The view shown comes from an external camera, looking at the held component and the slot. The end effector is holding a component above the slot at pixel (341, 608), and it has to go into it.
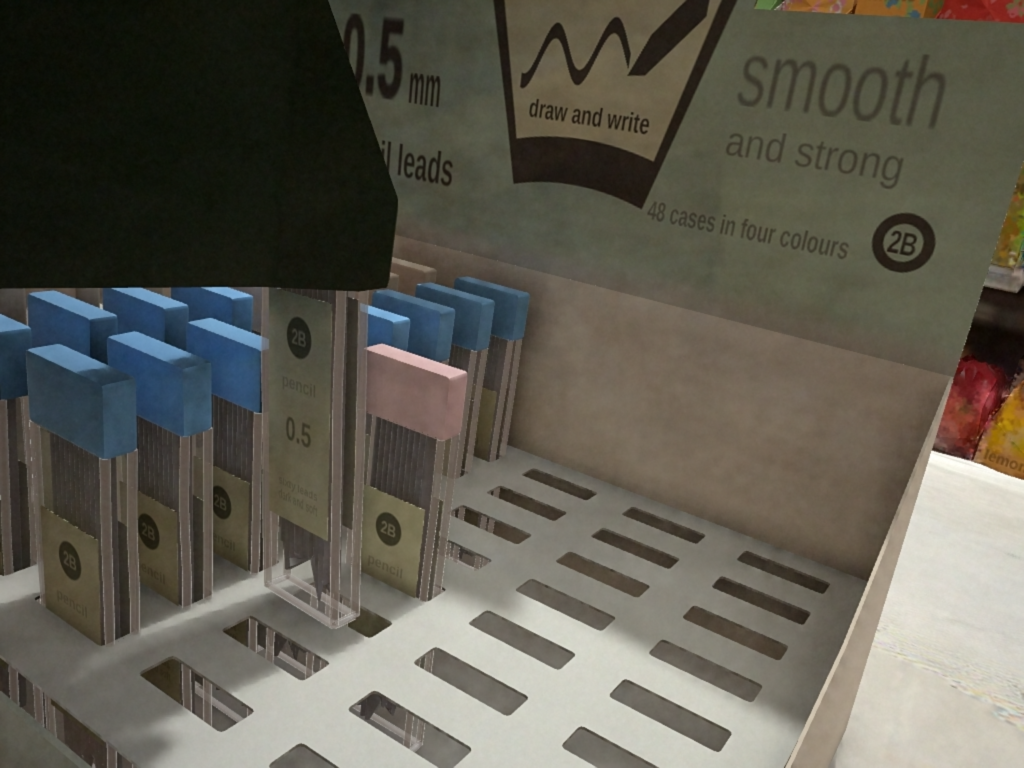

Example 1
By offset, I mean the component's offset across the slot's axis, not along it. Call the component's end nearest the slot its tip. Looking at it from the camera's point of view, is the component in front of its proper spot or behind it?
front
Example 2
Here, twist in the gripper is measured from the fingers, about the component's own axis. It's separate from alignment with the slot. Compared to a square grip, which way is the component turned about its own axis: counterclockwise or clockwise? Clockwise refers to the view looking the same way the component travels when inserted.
clockwise
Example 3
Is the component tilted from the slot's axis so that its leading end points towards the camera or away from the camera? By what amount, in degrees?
towards, 3°
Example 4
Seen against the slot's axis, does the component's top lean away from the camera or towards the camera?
away
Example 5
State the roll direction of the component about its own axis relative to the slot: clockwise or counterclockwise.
clockwise
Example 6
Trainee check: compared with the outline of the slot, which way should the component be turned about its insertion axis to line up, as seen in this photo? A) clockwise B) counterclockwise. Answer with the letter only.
B
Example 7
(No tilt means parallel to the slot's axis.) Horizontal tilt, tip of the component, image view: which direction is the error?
Right
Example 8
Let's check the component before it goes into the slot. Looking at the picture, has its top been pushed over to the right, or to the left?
Left
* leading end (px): (310, 602)
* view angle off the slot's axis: 56°
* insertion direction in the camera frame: [-0.13, 0.94, 0.32]
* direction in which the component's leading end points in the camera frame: [-0.08, 0.96, 0.28]
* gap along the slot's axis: 2.2 mm
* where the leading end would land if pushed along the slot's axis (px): (309, 614)
